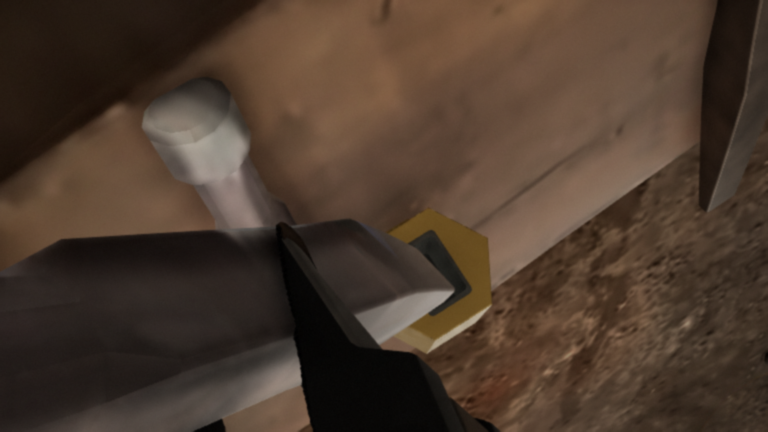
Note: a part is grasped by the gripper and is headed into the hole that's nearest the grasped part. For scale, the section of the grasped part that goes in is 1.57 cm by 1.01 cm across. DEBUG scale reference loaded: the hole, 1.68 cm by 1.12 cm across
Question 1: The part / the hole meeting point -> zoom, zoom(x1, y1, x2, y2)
zoom(310, 170, 540, 400)
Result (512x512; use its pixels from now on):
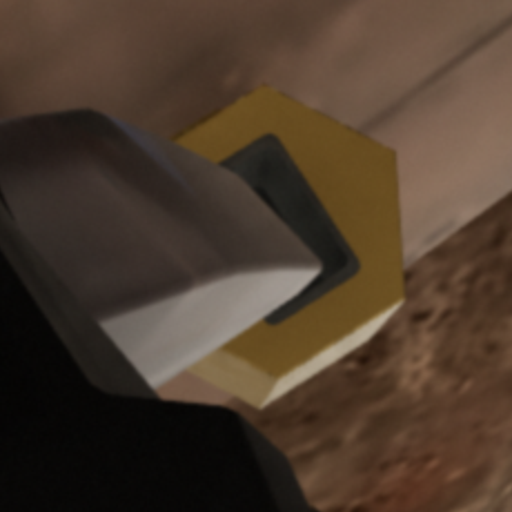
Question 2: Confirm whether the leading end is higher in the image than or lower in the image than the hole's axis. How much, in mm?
Lower, 2 mm
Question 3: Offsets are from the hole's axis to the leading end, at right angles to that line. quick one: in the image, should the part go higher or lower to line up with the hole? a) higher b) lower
a
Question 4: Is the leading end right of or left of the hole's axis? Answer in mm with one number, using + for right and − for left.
-1
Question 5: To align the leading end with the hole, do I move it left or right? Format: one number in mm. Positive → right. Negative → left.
+1
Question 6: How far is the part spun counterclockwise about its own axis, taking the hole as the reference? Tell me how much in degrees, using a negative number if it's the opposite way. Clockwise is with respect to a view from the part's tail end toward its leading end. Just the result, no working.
+10.9
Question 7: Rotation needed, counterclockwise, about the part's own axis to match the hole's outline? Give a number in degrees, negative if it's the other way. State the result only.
-10.9
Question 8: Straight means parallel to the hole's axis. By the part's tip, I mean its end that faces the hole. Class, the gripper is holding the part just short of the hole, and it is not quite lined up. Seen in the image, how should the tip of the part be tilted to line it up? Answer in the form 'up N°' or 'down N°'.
down 11.6°
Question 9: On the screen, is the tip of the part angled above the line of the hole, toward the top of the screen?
Yes
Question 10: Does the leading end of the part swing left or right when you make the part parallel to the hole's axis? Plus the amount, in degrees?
Left, 13.1°
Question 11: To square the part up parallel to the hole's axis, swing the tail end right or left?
Right
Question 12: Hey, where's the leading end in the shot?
(264, 234)
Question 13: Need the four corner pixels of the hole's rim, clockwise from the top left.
(191, 193), (272, 143), (351, 263), (269, 314)
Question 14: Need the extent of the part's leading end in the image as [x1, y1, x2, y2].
[202, 170, 328, 299]
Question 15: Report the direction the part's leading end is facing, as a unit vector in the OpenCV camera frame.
[0.22, 0.02, 0.98]
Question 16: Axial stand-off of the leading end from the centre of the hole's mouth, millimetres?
Hard to tell from nearly end-on: roughly 0 to 10 mm. A side view would help.
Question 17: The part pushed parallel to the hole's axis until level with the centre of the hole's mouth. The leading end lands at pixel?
(262, 241)
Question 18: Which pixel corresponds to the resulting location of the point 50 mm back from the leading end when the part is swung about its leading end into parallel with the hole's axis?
(296, 142)
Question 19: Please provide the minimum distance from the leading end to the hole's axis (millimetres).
2 mm
